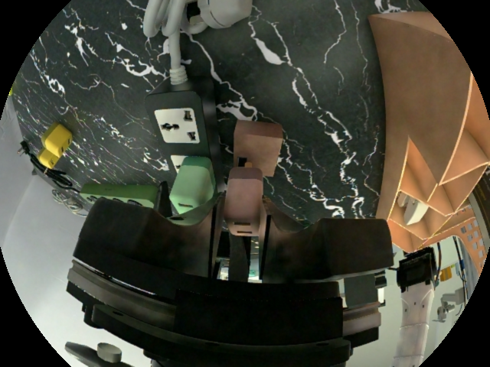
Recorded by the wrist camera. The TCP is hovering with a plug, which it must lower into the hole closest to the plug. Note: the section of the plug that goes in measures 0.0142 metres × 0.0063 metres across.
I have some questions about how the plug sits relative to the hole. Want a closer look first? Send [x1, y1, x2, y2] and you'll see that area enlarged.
[180, 150, 280, 250]
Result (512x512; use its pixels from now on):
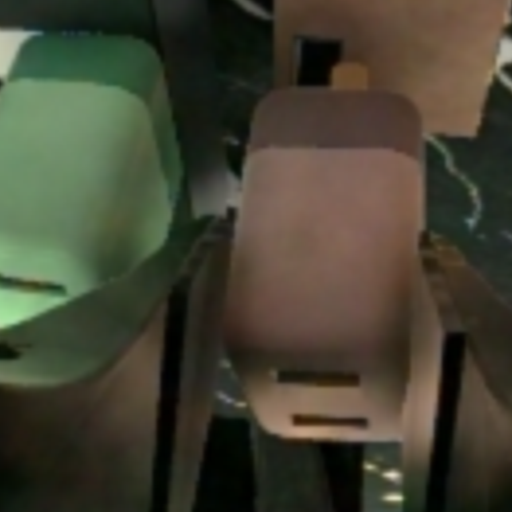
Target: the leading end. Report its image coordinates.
(353, 88)
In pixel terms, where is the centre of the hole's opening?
(315, 72)
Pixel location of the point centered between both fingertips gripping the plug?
(337, 221)
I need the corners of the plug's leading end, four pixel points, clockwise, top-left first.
(332, 62), (367, 62), (372, 113), (339, 112)
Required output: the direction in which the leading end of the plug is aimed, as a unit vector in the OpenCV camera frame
[0.09, -0.81, 0.58]
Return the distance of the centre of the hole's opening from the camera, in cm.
16.7 cm
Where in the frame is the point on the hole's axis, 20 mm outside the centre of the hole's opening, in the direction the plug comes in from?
(303, 155)
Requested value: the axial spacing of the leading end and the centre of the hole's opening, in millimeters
3.0 mm
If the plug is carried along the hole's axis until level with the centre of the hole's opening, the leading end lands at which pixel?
(354, 76)
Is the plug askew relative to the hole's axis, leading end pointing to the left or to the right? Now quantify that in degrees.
Left, 1°
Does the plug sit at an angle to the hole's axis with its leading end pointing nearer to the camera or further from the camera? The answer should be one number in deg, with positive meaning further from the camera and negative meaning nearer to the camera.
-2
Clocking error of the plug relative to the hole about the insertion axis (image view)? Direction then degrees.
CCW 8 deg
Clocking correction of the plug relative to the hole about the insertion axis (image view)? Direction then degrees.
CW 8 deg
